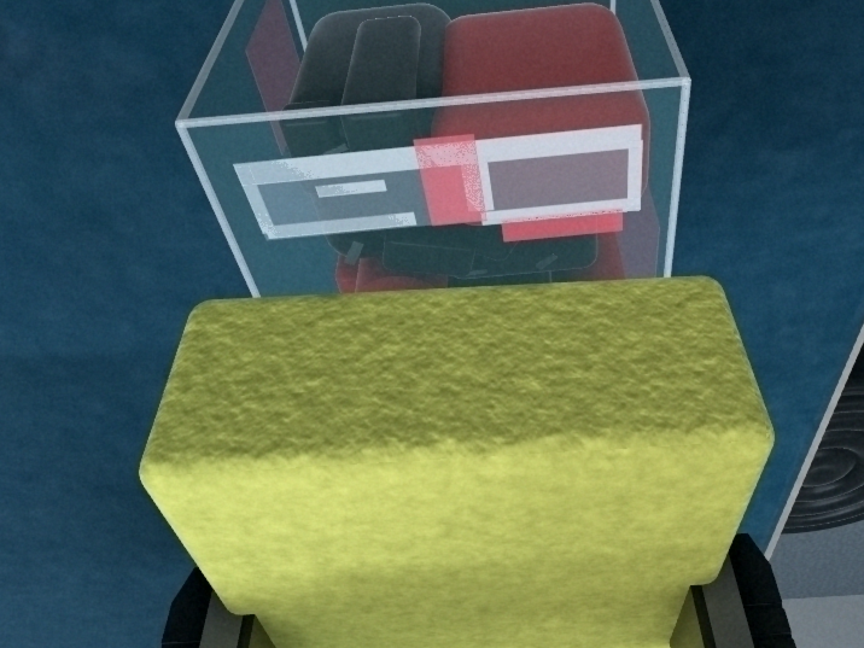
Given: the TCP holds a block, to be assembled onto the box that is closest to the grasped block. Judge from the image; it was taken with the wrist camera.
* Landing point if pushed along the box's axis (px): (473, 341)
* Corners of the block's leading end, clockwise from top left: (192, 293), (718, 267), (639, 575), (324, 595)
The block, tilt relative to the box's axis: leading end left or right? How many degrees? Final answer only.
1° left
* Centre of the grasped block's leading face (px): (474, 471)
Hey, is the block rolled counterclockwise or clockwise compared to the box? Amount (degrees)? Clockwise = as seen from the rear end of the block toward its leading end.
4° clockwise
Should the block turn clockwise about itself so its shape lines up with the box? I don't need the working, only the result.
No
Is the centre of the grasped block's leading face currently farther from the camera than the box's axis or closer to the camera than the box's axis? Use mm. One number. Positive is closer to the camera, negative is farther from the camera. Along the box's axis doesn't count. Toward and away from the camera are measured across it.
-5.3
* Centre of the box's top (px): (468, 324)
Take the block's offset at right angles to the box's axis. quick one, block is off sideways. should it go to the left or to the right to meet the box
to the left
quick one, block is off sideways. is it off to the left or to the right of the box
to the right
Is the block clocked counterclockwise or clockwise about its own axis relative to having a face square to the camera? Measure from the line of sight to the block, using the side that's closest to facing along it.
Counterclockwise
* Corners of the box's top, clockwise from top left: (167, 122), (695, 77), (655, 449), (330, 474)
